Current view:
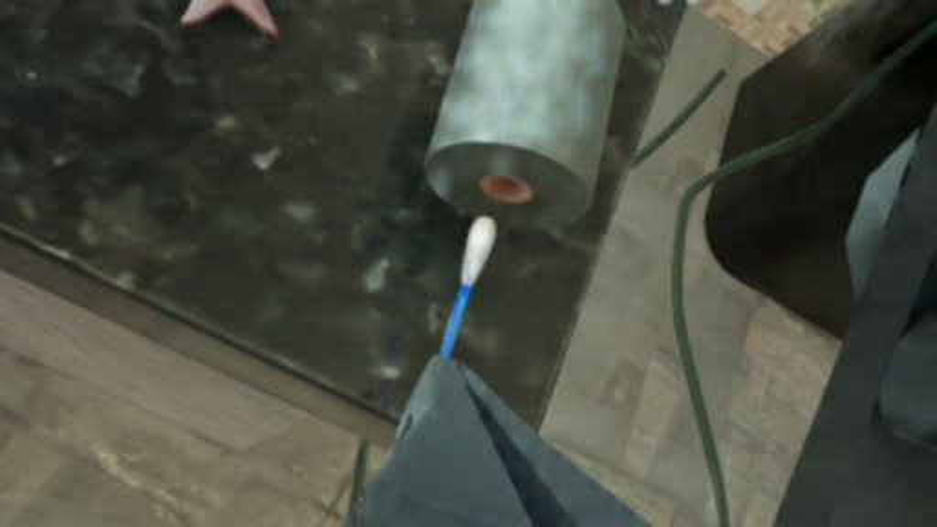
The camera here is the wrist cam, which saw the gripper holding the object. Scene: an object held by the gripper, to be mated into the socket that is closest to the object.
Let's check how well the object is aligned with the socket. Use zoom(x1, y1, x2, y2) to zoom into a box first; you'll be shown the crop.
zoom(400, 150, 600, 350)
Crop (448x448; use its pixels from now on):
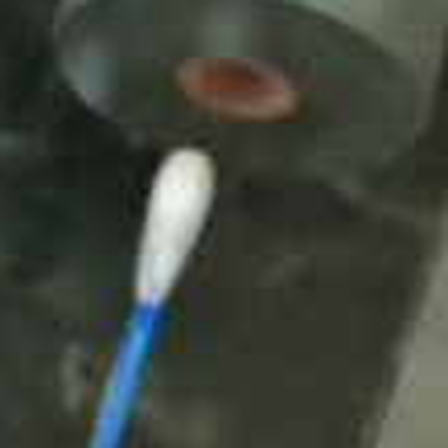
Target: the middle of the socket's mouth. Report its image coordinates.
(236, 88)
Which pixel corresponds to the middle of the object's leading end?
(194, 152)
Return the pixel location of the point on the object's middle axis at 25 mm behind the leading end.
(122, 386)
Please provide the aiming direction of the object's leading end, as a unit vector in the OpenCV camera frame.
[0.29, -0.93, 0.22]
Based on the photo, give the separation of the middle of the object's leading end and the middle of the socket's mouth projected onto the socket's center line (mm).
5.9 mm
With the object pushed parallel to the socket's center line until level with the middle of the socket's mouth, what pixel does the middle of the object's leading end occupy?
(207, 101)
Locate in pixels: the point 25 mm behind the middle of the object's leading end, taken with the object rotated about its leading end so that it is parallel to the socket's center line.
(135, 381)
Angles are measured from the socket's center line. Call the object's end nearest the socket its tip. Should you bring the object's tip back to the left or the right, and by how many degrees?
The left, 3°
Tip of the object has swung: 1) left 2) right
2
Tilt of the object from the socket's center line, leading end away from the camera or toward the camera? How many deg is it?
Toward, 9 degrees
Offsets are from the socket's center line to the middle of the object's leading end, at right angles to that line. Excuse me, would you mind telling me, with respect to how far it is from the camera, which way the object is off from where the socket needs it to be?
Too far from the camera
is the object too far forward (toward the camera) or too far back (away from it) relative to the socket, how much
too far back, 4.3 mm
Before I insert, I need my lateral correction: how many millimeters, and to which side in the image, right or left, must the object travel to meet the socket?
2.5 mm, right
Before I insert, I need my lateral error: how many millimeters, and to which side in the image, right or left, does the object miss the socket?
2.5 mm, left
